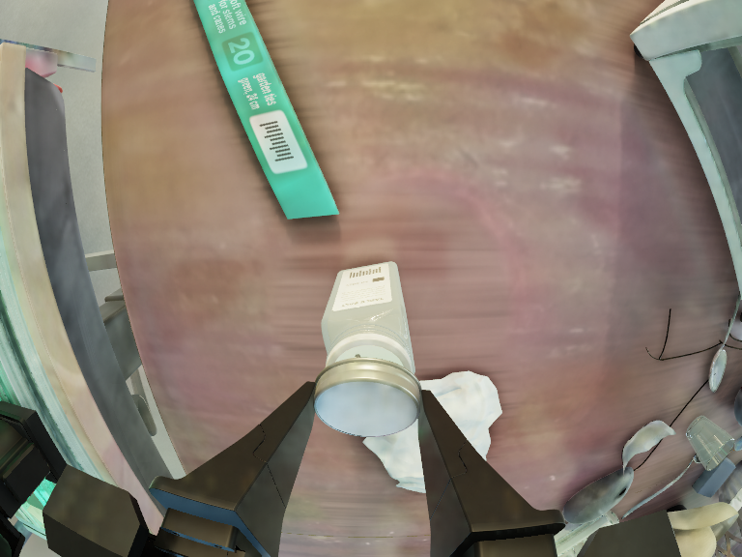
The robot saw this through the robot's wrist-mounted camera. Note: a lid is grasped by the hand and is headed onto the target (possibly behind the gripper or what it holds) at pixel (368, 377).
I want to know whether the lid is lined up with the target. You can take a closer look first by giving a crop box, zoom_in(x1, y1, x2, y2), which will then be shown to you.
zoom_in(280, 290, 470, 480)
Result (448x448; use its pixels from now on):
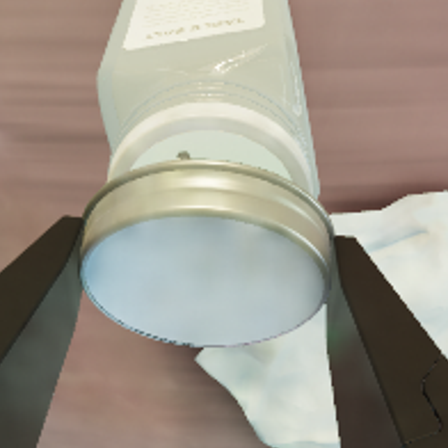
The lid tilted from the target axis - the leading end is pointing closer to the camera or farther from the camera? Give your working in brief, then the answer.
If it were straight, the lid would be seen about 36° from end-on
It's seen about 53° from end-on
Its tail end leans 53 - 36 = 17° farther from the camera, so its leading end points closer to the camera
Final answer: closer
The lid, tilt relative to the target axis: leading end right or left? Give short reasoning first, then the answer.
Leading end at [207, 239]
10 mm back along its center line: [204, 285]
If it were straight, that would be at [206, 274]
The difference has a component of 1.7 px left
At about 5.98 px/mm, that's 1.7 / 5.98 = 0.3 mm
Its tail end leans asin(0.3 / 10) = 2° that way, so its leading end points right
Final answer: right
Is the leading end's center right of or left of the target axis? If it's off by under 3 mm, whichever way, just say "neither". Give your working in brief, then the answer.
Leading end at [207, 239], target at [208, 207]
Gap along the axis ≈ 10.0 mm
Pushed straight on, it lands at [208, 207]
Its miss has a component of 0.7 px right
Scale that way ≈ 5.37 px/mm
Offset = 0.7 / 5.37 = 0.1 mm
Final answer: neither
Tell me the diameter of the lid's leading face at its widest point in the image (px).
254
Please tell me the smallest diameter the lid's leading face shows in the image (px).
150
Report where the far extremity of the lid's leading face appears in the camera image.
[206, 306]
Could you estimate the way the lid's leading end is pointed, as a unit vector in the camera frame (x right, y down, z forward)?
[0.05, -0.58, 0.81]
